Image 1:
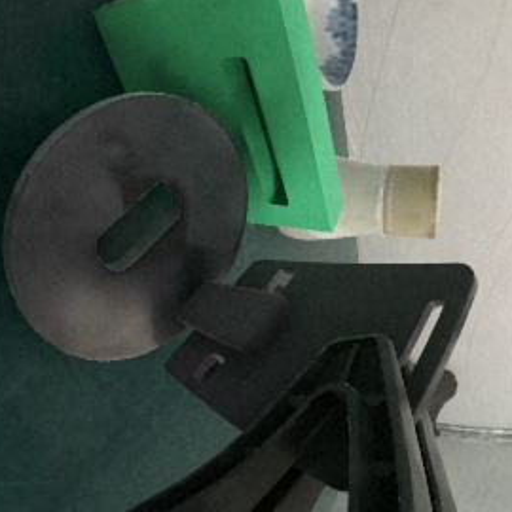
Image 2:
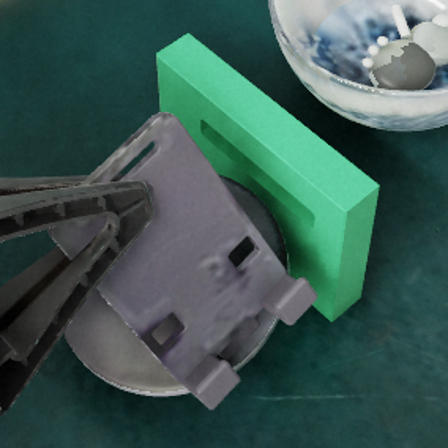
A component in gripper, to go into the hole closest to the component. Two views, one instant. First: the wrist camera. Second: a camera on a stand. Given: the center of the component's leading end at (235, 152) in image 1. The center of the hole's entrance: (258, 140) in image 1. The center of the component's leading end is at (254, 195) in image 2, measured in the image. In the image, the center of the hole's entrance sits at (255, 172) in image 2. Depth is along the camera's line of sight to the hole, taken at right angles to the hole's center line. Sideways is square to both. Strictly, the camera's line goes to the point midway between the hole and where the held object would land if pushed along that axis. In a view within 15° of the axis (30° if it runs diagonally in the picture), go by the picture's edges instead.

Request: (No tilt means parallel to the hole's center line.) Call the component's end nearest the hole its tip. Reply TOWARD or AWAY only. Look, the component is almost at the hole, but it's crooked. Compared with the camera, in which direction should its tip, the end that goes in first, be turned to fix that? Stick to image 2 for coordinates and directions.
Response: AWAY
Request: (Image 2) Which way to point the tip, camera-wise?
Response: Away from the camera.
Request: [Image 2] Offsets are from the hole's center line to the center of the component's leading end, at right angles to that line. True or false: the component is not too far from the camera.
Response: False
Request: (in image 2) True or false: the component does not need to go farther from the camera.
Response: True
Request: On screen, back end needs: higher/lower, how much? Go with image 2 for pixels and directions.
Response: Higher, 8°
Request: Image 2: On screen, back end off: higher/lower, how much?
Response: Lower, 8°
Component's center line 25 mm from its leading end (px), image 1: (187, 198)
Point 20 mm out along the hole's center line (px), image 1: (232, 177)
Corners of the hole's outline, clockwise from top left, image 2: (200, 117), (315, 214), (313, 230), (200, 133)
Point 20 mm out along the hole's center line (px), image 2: (216, 201)
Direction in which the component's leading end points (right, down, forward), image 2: [0.69, -0.67, 0.27]
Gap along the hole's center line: 3.3 mm
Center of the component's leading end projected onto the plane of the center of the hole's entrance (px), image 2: (260, 190)
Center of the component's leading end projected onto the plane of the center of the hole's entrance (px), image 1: (239, 147)
